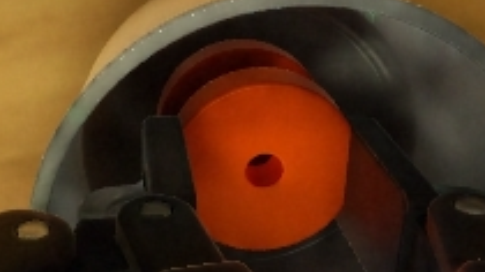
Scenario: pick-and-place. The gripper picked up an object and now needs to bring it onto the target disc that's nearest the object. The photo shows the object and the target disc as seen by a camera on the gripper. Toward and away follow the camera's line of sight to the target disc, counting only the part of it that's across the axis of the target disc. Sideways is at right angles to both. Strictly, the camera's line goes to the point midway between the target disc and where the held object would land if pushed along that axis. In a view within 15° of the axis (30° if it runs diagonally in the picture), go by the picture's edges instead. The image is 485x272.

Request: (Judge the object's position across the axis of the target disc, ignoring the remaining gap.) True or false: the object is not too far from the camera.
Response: False

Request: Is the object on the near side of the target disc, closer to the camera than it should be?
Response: No

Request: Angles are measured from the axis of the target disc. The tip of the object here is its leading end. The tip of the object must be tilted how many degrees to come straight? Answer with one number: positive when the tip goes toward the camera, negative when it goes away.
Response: -4°

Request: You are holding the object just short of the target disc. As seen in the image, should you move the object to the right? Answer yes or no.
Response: No

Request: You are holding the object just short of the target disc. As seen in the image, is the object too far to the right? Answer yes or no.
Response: Yes
